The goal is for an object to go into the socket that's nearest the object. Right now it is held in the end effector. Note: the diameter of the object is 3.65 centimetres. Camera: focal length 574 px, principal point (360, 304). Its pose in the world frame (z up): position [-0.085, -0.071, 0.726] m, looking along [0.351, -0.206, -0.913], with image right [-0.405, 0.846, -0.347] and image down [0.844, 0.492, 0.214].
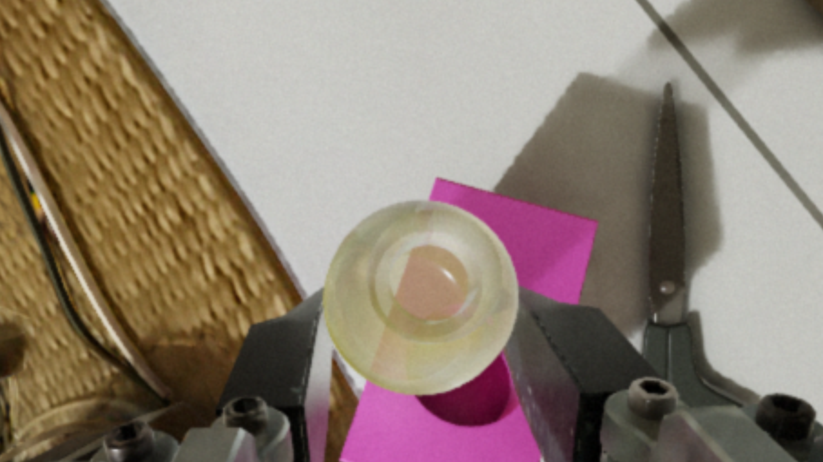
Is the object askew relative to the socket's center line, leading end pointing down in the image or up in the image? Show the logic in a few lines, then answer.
Leading end at (405, 317)
50 mm back along its center line: (415, 303)
If it were straight, that would be at (409, 251)
The difference has a component of 49.9 px down in the image
At about 4.45 px/mm, that's 49.9 / 4.45 = 11.2 mm
Its rear end leans asin(11.2 / 50) = 13° that way, so its leading end points up in the image
So: Up
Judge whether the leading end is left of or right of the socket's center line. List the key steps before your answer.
Leading end at (405, 317), socket at (468, 362)
Gap along the axis ≈ 6.0 mm
Pushed straight in, it lands at (404, 323)
Its miss has a component of 61.8 px left
Scale that way ≈ 3.33 px/mm
Offset = 61.8 / 3.33 = 18.6 mm
So: Left
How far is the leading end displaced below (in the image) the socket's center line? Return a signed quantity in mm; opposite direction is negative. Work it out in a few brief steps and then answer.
Leading end at (405, 317), socket at (468, 362)
Gap along the axis ≈ 6.0 mm
Pushed straight in, it lands at (404, 323)
Its miss has a component of 40.4 px up in the image
Scale that way ≈ 3.23 px/mm
Offset = 40.4 / 3.23 = 12.5 mm
So: -12.5
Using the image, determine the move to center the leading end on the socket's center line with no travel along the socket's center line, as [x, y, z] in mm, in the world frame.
[0.6, 22.4, 0.4]
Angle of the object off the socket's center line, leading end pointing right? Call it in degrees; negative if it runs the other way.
-1
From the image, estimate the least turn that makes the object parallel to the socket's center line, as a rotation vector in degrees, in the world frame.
[6, -10, 4]
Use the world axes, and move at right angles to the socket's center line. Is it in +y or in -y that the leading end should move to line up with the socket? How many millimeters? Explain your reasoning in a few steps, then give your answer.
Move right ≈ 18.5 mm, along [-0.44, 0.85, -0.30]
Move down in the image ≈ 12.5 mm, along [0.70, 0.53, 0.48]
y: 18.5 × 0.85 + 12.5 × 0.53 = 22.4 mm
So: +y, 22.4 mm
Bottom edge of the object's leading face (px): (405, 375)
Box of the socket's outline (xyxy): [405, 303, 532, 426]
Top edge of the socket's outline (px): (464, 303)
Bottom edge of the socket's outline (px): (471, 426)
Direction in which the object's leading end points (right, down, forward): [0.04, 0.08, 1.00]
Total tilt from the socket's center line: 13°
